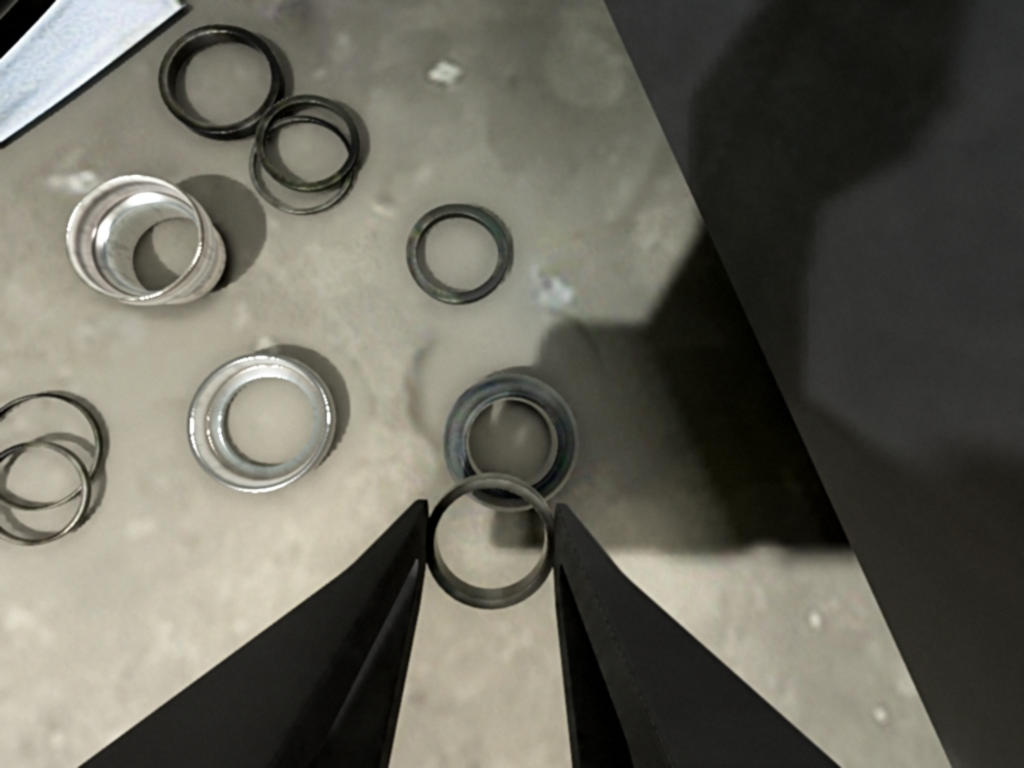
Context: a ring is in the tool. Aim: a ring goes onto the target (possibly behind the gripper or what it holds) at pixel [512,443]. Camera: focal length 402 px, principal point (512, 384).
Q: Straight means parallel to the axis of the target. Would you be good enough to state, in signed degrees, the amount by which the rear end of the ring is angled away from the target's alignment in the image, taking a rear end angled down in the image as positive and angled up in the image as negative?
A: +7°
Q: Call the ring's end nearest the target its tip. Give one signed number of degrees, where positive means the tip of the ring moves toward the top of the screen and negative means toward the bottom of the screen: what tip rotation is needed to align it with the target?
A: -7
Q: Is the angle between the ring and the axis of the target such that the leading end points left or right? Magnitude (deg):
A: right, 2 deg
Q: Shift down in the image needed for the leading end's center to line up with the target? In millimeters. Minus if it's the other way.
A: -24
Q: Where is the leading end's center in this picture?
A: (491, 535)
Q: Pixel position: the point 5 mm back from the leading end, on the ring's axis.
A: (490, 543)
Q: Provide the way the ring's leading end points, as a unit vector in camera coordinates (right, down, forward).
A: [-0.02, -0.03, 1.00]
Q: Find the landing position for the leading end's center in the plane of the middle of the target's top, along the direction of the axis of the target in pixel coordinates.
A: (491, 519)
